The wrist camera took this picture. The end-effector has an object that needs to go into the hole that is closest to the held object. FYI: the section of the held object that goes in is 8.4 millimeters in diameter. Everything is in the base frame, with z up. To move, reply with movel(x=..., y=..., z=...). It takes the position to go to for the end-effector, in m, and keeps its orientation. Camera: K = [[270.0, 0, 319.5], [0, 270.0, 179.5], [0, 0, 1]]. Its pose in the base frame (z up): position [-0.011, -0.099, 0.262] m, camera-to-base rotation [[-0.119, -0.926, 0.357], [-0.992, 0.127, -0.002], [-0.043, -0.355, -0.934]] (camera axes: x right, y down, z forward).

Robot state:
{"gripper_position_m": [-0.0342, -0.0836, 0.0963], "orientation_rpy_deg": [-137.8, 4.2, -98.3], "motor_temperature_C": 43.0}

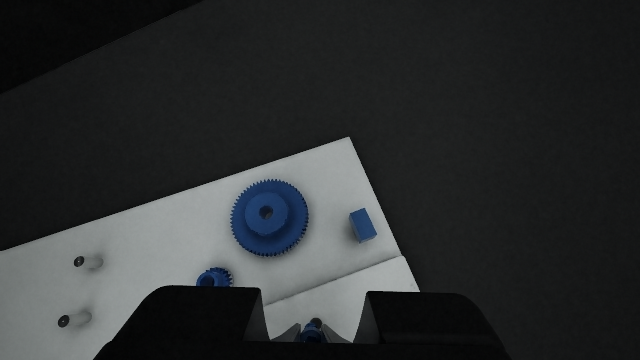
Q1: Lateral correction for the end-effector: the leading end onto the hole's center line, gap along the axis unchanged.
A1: movel(x=-0.0343, y=-0.0857, z=0.0963)
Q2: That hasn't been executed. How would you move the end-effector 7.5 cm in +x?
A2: movel(x=0.0408, y=-0.0836, z=0.0963)
